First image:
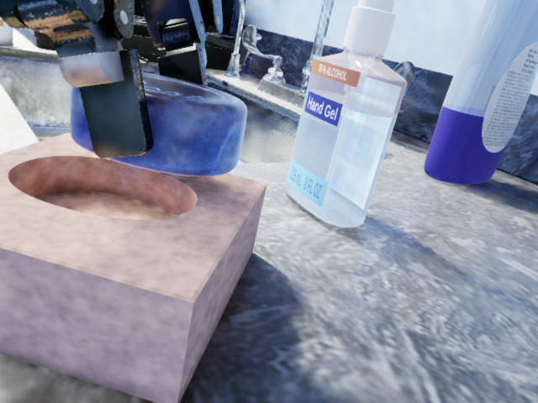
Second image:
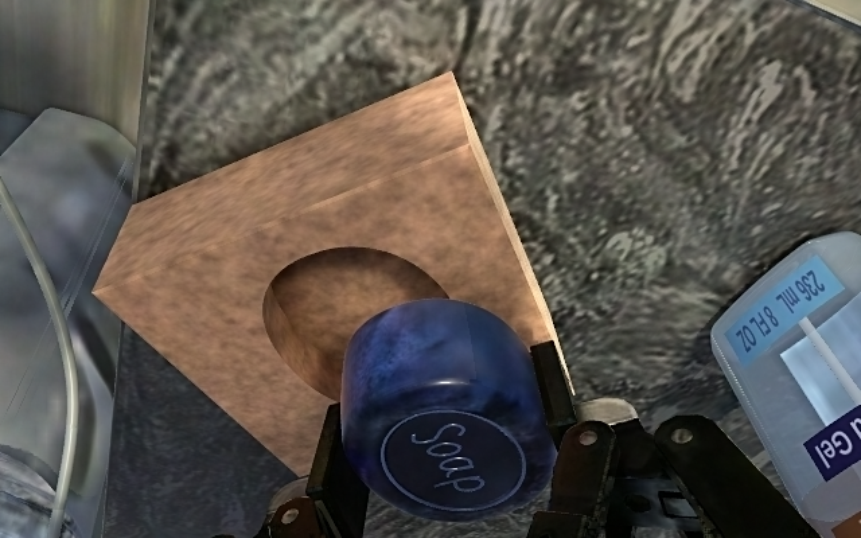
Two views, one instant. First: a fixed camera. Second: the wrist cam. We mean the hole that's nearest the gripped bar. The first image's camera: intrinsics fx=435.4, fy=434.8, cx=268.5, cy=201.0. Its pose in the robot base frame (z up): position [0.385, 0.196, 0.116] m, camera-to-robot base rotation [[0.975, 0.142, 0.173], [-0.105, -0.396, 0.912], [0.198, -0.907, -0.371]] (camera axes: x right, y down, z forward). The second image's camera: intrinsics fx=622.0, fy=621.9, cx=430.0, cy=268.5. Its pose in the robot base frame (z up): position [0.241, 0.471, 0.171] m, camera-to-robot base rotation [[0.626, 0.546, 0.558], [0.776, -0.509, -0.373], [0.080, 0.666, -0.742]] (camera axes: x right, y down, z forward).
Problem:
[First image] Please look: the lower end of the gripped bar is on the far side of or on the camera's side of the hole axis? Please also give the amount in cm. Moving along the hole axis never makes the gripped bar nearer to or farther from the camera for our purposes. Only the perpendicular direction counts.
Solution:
1.14 cm to the far side
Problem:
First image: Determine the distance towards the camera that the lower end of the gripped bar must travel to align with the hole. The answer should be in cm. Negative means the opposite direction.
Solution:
1.14
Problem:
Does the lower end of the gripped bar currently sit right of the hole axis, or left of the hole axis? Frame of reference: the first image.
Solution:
right
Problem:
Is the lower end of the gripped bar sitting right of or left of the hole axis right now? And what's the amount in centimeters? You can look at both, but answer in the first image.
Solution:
1.90 cm right
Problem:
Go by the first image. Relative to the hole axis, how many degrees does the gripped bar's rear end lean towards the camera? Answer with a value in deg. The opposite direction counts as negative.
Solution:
0
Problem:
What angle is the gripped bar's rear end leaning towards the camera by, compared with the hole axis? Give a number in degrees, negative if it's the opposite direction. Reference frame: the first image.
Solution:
0
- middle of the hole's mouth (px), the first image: [107, 184]
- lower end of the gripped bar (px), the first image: [156, 150]
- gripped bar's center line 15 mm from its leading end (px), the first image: [159, 118]
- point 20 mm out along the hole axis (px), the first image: [109, 138]
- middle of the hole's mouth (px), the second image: [370, 339]
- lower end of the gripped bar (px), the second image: [444, 378]
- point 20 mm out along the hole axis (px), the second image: [371, 392]
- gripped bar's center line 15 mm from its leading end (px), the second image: [449, 420]
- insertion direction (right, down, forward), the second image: [-0.08, -0.67, 0.74]
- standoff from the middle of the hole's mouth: 1.33 cm
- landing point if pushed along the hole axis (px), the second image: [440, 345]
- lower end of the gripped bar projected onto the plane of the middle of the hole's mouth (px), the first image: [153, 178]
